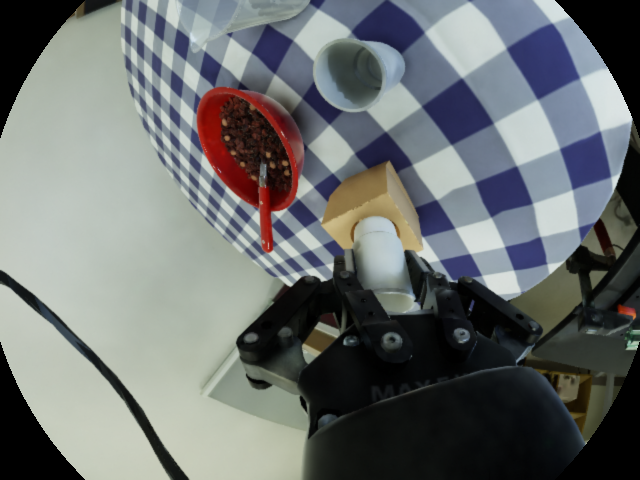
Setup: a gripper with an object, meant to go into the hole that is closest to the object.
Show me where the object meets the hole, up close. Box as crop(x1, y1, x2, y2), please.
crop(250, 140, 440, 330)
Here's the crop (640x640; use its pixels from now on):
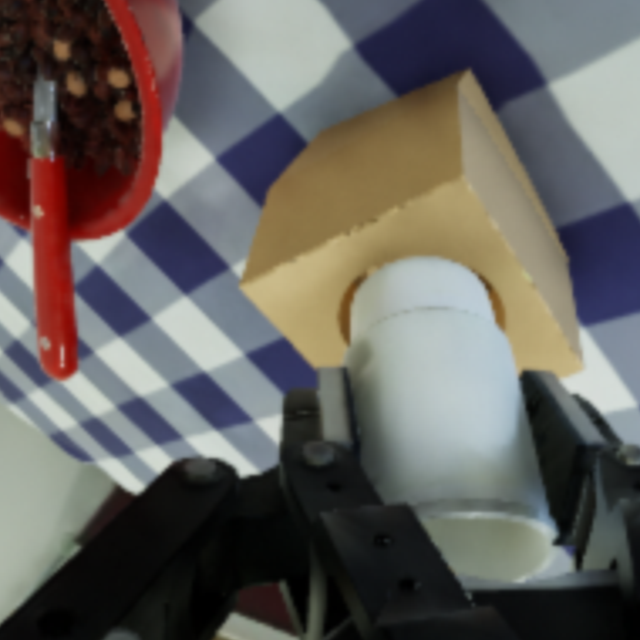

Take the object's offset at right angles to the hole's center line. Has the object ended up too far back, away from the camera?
No

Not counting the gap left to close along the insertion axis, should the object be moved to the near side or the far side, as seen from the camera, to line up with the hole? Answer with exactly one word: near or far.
far

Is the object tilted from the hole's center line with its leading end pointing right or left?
left

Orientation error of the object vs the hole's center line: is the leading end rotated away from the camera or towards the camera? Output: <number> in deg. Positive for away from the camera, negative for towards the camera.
-7.5

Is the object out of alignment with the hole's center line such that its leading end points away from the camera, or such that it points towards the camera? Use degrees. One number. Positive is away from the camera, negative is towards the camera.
-7.5

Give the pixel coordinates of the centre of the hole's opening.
(421, 323)

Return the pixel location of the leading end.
(418, 295)

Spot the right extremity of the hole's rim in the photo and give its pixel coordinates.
(505, 327)

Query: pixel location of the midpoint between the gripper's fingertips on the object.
(431, 403)

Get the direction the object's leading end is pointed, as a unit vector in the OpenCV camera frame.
[0.06, -0.78, 0.63]

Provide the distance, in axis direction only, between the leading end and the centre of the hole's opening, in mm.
7 mm

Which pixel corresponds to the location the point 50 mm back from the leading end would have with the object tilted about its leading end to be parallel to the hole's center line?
(407, 459)

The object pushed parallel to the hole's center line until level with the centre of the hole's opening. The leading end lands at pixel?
(418, 278)
